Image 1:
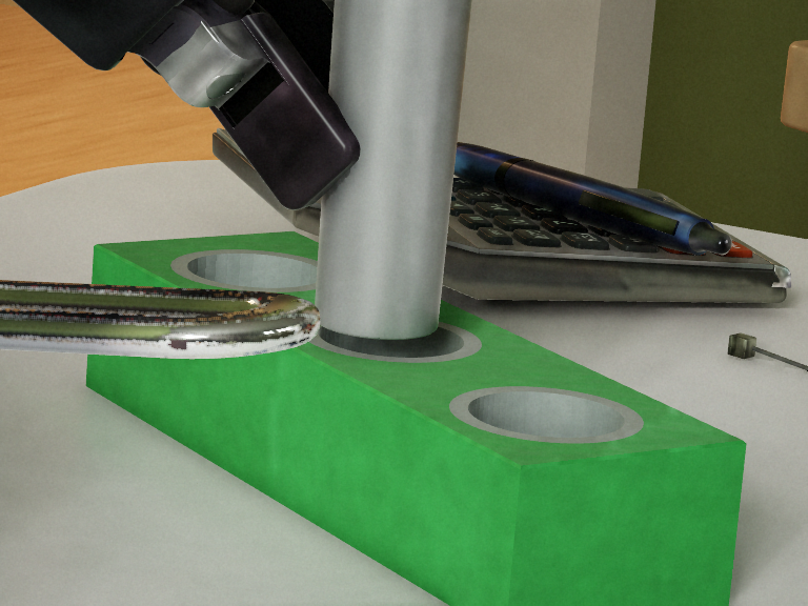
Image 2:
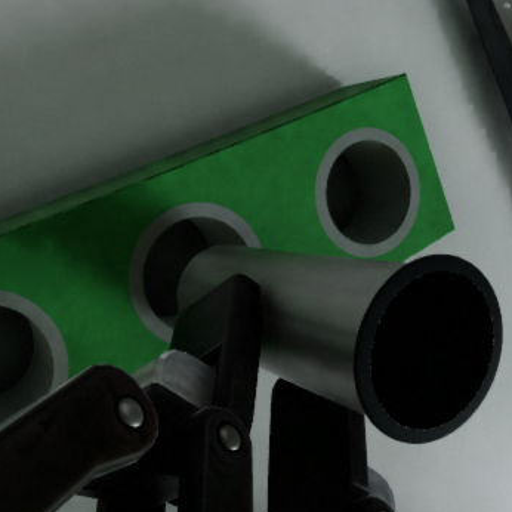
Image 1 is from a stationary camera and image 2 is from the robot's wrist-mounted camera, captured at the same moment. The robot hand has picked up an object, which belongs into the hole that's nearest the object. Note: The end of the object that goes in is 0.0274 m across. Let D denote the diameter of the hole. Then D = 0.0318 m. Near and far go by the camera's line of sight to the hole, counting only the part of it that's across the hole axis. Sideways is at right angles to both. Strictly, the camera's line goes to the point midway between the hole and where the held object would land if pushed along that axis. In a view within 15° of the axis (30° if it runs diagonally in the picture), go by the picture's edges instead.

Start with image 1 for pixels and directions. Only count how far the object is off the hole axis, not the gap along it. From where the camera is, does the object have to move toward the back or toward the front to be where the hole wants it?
back

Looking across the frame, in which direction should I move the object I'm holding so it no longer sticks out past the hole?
To the right.

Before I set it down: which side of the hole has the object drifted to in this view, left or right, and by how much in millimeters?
Left, 4 millimeters

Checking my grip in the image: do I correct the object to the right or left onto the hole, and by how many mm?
Right, 4 mm
